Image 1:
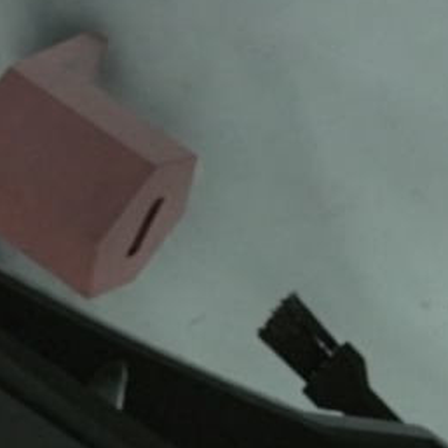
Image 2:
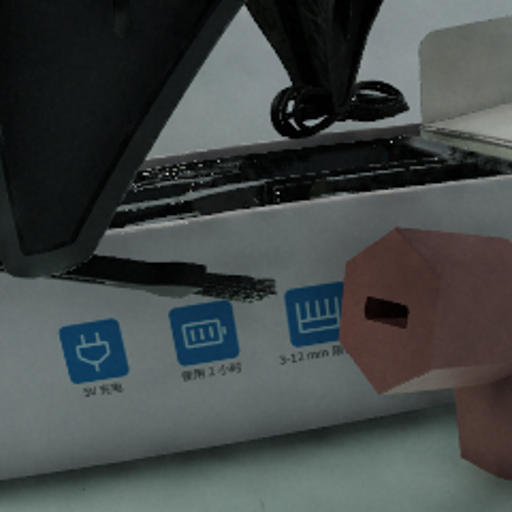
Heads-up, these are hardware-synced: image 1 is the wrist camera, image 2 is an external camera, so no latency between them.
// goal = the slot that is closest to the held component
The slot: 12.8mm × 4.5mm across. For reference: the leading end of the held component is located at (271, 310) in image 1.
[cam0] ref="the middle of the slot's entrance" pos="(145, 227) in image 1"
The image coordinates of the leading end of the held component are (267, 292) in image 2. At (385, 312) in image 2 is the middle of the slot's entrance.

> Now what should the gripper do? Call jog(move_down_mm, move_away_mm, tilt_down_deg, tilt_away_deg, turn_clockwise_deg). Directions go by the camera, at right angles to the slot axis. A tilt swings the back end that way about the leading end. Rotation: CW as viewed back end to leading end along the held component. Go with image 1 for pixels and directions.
jog(0.7, 4.4, -11, 0, 15)
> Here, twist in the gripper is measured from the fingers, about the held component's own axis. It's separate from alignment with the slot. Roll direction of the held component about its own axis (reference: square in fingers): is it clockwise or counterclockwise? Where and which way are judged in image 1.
Counterclockwise
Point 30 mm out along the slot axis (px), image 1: (282, 323)
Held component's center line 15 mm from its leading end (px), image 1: (333, 376)
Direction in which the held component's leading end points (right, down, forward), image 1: [-0.69, -0.70, 0.21]
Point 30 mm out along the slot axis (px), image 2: (247, 312)
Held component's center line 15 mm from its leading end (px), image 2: (179, 280)
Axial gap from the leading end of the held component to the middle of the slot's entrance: 27.9 mm
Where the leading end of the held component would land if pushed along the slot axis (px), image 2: (395, 294)
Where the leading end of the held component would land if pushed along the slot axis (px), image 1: (140, 219)
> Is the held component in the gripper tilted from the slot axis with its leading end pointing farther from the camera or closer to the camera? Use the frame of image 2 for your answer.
Closer
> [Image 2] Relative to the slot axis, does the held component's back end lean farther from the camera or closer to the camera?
Farther
